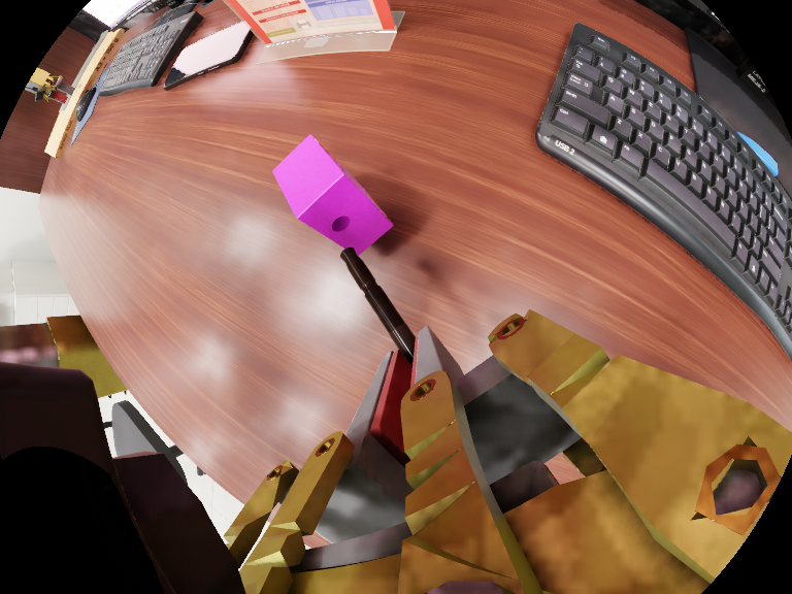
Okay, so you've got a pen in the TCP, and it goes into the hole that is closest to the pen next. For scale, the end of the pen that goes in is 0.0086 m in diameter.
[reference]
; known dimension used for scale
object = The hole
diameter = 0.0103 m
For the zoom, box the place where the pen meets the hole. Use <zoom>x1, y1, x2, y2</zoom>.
<zoom>280, 180, 410, 310</zoom>
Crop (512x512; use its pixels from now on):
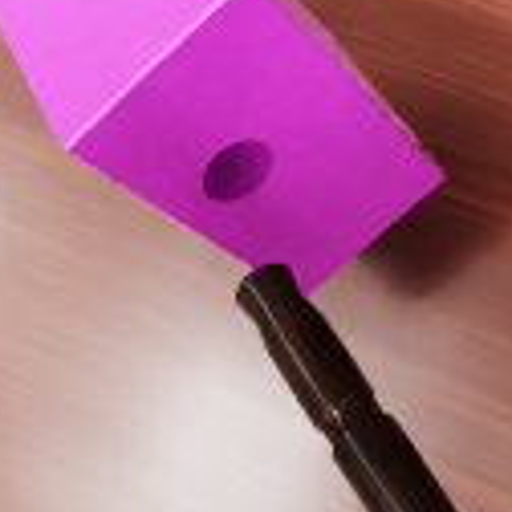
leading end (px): (260, 281)
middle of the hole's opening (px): (238, 171)
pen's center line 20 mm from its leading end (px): (345, 410)
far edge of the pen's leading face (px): (269, 294)
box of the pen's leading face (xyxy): [231, 258, 290, 304]
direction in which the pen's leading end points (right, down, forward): [-0.55, -0.79, 0.27]
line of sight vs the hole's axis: 49 degrees
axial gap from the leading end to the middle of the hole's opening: 17 mm
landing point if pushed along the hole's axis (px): (204, 193)
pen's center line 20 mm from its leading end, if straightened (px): (339, 403)

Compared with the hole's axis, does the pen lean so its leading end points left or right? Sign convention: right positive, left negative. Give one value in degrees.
0

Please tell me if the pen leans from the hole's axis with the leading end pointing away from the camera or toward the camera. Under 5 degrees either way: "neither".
toward

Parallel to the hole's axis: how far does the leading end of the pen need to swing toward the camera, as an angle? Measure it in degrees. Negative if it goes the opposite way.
-7

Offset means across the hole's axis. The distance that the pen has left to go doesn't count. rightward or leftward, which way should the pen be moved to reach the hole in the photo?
rightward

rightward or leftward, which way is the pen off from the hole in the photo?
leftward
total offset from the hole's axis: 5 mm
